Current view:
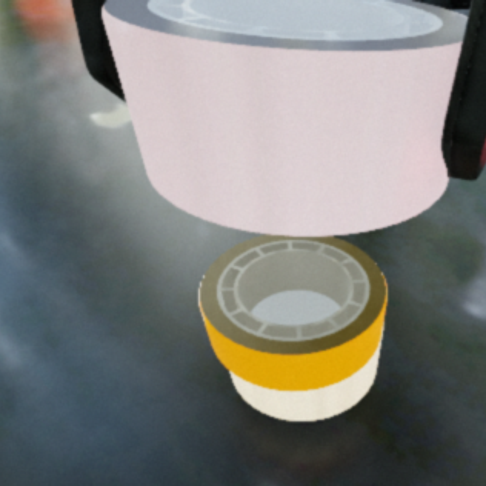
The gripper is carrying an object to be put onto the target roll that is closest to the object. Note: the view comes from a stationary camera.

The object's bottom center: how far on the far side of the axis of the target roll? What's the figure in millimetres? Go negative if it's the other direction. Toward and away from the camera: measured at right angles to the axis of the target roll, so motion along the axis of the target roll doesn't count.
-10.2

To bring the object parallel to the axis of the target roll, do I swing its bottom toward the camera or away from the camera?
away

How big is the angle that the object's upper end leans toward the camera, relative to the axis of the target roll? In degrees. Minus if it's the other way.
-5
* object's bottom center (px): [301, 162]
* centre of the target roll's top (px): [294, 285]
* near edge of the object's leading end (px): [309, 238]
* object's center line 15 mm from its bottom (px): [299, 33]
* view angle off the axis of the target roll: 50°
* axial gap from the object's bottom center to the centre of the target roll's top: 31.6 mm
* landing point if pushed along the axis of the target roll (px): [308, 316]
